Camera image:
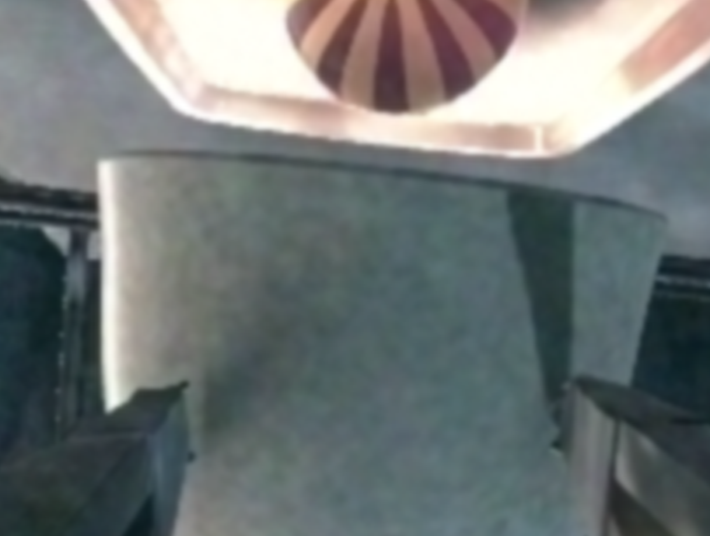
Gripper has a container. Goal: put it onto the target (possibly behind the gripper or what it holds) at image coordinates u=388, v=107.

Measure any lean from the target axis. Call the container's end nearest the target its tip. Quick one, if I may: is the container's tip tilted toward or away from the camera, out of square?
Toward

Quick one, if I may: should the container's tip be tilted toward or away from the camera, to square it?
Away
